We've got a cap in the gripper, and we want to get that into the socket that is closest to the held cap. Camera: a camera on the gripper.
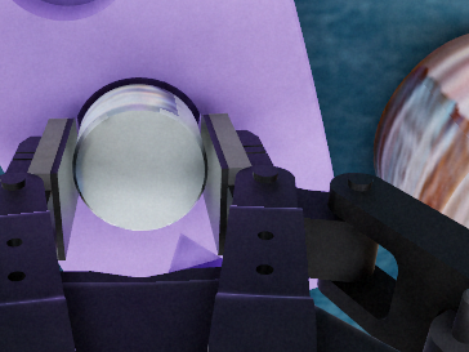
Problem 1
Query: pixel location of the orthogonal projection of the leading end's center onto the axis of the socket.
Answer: (139, 144)
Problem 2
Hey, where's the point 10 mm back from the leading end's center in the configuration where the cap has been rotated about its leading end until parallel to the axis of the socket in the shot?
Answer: (140, 165)
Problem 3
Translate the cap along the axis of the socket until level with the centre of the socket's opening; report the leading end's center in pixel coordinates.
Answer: (139, 136)
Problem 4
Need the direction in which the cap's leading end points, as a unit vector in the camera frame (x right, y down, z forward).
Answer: [0.00, -0.27, 0.96]
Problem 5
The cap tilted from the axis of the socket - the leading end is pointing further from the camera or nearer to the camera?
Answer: Further
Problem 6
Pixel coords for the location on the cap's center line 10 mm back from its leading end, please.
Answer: (140, 159)
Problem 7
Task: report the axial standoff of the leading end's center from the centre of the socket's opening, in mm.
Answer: 3.8
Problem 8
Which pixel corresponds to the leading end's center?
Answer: (139, 144)
